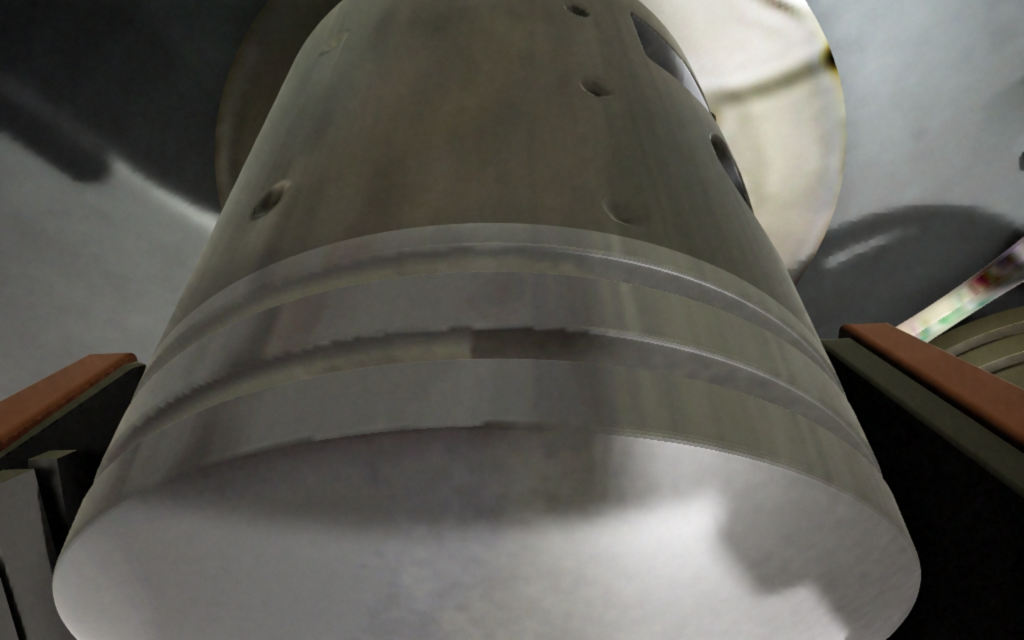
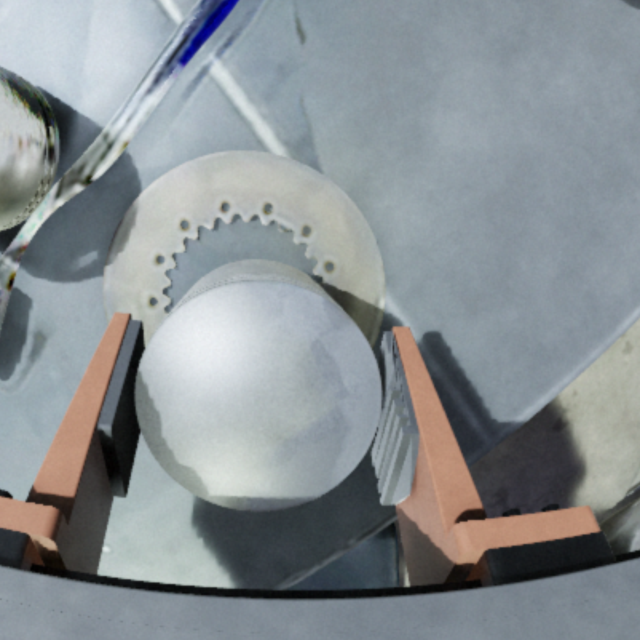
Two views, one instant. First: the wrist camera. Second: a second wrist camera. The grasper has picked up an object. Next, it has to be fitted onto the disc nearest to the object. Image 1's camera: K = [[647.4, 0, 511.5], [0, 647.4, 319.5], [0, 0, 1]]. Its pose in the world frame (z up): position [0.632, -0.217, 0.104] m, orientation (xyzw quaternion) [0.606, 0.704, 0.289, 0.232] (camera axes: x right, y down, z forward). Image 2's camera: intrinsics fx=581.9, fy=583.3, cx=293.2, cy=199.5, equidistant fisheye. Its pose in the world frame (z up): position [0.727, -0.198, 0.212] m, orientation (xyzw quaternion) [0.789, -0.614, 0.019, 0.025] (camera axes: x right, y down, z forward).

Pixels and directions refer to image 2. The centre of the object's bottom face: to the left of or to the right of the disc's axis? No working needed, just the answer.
right

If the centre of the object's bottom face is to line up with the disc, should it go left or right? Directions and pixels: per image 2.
left

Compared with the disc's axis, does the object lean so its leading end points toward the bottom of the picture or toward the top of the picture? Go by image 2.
down

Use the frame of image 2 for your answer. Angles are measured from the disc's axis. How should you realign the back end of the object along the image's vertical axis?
Tilt it down
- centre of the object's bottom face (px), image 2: (256, 345)

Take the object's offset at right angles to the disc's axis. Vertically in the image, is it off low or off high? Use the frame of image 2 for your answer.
Low

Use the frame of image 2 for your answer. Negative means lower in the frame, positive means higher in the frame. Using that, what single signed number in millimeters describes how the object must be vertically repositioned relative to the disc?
+15.3 mm
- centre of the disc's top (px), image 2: (243, 295)
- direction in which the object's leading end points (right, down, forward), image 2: [-0.07, 0.03, 1.00]
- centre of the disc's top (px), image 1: (530, 231)
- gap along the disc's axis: 8.3 mm
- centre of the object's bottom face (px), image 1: (494, 178)
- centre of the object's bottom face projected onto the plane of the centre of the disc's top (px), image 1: (493, 148)
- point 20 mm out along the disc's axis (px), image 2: (241, 307)
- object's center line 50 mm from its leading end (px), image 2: (258, 390)
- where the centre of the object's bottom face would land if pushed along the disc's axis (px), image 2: (256, 339)
